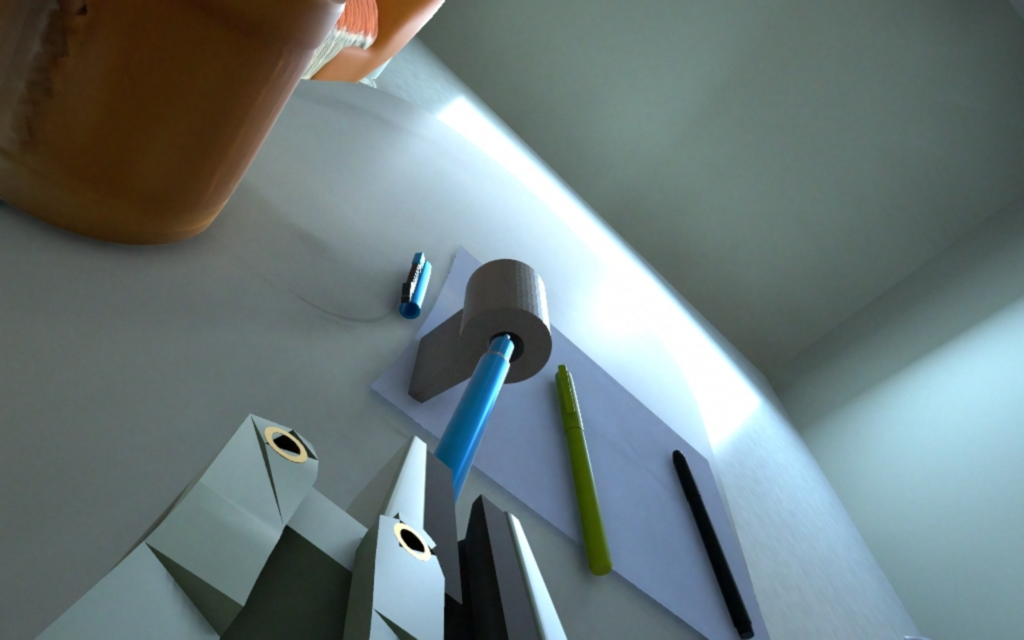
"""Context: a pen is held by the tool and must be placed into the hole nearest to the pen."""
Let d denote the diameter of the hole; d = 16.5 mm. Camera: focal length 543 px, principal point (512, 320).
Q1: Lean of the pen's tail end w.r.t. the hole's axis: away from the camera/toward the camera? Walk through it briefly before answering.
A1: Leading end at (507, 336)
50 mm back along its center line: (476, 405)
If it were straight, that would be at (507, 419)
The difference has a component of 11.9 px toward the camera
At about 2.38 px/mm, that's 11.9 / 2.38 = 5.0 mm
Its tail end leans asin(5.0 / 50) = 6° that way, so its leading end points away from the camera
Answer: Toward

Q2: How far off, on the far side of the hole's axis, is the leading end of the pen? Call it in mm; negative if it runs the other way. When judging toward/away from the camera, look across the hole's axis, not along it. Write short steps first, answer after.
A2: Leading end at (507, 336), hole at (505, 347)
Gap along the axis ≈ 12.8 mm
Pushed straight in, it lands at (507, 319)
Its miss has a component of 27.6 px toward the camera
Scale that way ≈ 1.96 px/mm
Offset = 27.6 / 1.96 = 14.1 mm
Answer: -14.1

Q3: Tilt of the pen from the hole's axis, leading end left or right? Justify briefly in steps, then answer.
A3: Leading end at (507, 336)
50 mm back along its center line: (476, 405)
If it were straight, that would be at (507, 419)
The difference has a component of 31.4 px left
At about 3.1 px/mm, that's 31.4 / 3.1 = 10.1 mm
Its tail end leans asin(10.1 / 50) = 12° that way, so its leading end points right
Answer: Right

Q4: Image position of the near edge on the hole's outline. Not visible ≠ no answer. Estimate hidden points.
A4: (505, 331)

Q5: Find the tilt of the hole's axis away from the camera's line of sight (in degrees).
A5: 34°

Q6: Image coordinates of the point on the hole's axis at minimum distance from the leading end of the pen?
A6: (505, 364)
